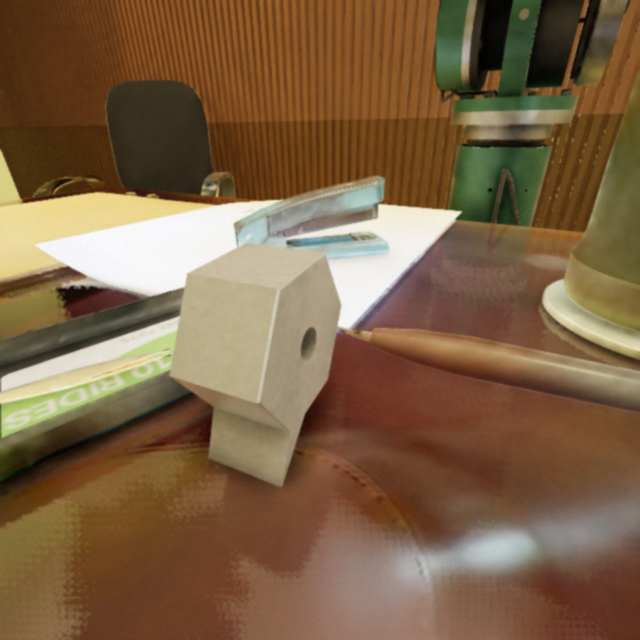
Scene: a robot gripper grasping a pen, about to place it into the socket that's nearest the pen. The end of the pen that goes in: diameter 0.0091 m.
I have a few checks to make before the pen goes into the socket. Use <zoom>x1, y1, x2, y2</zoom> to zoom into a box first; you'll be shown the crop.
<zoom>260, 230, 440, 410</zoom>
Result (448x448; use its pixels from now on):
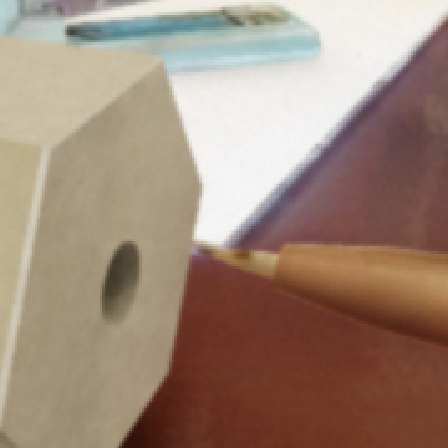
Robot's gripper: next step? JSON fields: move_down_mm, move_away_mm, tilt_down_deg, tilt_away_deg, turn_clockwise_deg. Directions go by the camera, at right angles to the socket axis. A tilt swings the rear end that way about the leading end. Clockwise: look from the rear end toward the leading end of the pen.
{"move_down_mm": 5.8, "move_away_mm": -6.2, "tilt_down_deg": 0, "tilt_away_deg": 1, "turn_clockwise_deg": 0}
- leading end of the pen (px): [212, 253]
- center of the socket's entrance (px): [121, 284]
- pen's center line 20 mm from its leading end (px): [383, 288]
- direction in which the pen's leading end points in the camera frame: [-0.91, -0.18, 0.38]
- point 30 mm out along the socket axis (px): [385, 344]
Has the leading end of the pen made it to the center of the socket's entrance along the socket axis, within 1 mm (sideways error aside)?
no
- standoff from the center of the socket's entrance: 8.0 mm
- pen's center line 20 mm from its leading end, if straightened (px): [383, 288]
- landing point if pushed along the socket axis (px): [151, 240]
